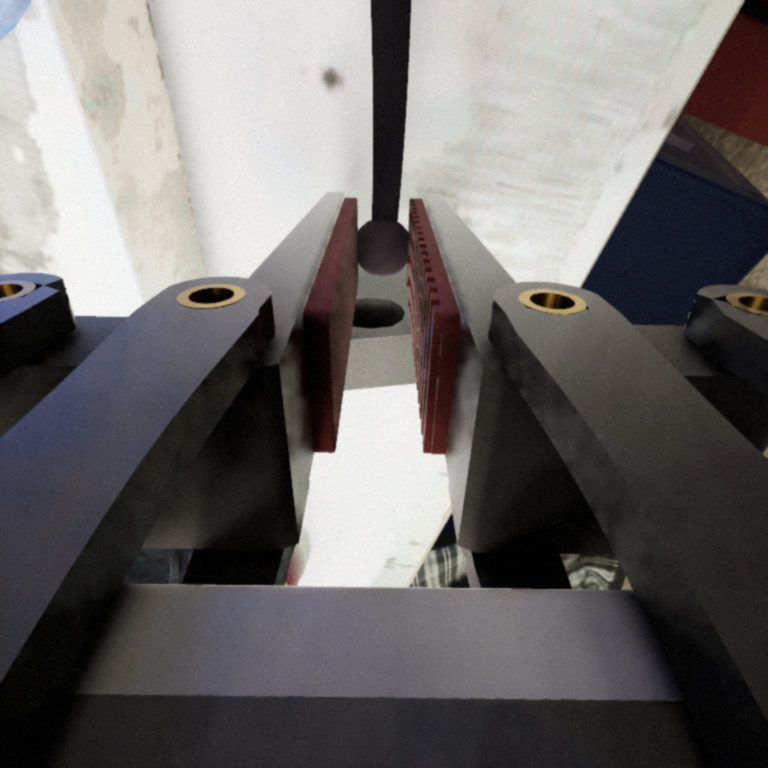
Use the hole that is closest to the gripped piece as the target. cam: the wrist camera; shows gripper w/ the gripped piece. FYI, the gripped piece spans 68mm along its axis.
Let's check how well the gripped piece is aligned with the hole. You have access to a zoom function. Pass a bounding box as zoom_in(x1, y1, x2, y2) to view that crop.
zoom_in(170, 20, 590, 440)
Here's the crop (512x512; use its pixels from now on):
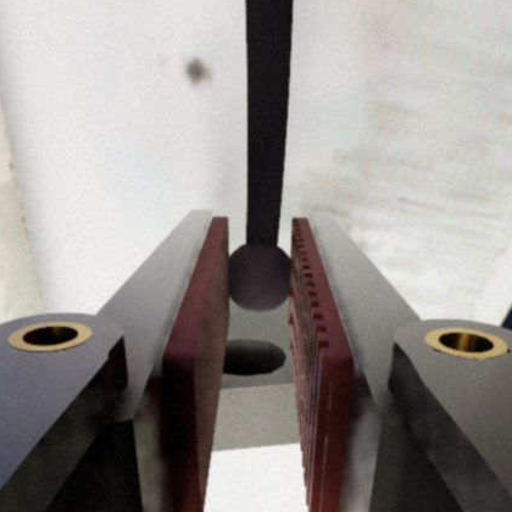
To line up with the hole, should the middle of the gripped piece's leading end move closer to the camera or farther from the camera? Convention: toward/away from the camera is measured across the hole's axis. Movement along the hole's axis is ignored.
Farther
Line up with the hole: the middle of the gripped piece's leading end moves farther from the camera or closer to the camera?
Farther
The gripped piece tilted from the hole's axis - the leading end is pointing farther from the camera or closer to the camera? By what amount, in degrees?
Closer, 5°
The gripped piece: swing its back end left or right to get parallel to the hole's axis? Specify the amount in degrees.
0°
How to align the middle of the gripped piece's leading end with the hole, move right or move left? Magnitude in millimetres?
Left, 3.3 mm
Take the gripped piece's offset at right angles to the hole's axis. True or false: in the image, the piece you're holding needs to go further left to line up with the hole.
True
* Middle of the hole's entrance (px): [244, 356]
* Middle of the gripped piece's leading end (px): [259, 311]
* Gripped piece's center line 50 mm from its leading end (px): [261, 15]
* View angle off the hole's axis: 57°
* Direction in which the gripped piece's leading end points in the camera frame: [-0.01, 0.80, 0.60]
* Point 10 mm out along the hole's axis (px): [243, 317]
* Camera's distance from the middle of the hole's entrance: 13.6 cm
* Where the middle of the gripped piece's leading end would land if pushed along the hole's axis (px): [258, 364]
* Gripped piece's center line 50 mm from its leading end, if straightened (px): [260, 17]
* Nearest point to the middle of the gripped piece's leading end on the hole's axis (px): [243, 303]
